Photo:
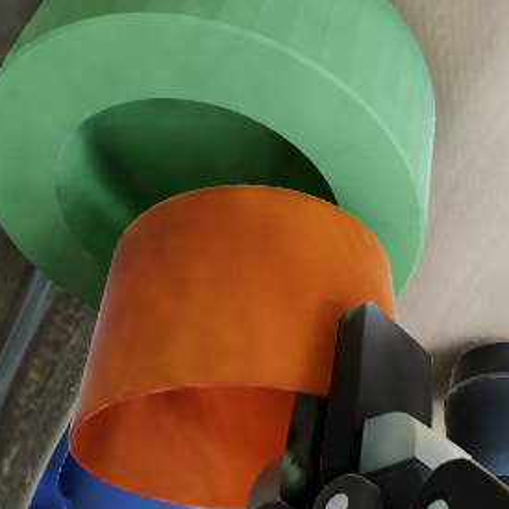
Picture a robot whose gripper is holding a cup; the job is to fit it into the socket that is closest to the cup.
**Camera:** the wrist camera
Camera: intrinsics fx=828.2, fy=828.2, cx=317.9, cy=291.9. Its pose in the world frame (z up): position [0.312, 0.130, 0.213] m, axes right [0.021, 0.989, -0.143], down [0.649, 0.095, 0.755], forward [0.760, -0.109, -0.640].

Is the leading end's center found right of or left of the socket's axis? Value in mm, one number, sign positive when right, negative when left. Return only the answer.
15.7

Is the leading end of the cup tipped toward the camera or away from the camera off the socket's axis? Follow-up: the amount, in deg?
5.6° toward

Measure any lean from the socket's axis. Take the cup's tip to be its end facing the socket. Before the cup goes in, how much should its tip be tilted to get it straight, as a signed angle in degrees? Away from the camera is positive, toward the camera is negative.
+5.6°

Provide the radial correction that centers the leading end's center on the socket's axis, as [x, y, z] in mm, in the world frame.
[-7.4, -14.2, 0.0]

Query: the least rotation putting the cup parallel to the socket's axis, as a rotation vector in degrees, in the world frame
[8, -8, 0]

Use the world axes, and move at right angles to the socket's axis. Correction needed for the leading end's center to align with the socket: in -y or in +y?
-y

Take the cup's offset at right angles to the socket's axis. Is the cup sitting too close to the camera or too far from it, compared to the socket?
Too far

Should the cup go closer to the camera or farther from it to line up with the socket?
Closer

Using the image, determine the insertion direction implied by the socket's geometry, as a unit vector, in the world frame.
[0.00, 0.00, -1.00]

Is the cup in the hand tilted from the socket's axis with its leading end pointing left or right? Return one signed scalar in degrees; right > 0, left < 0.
-9.8

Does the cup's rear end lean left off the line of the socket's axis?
no
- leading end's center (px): (253, 261)
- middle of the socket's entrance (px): (198, 218)
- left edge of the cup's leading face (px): (124, 241)
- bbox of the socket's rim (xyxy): [54, 99, 342, 311]
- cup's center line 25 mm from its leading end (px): (248, 351)
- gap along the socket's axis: 5.6 mm
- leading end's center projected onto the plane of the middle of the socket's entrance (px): (257, 245)
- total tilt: 11.3°
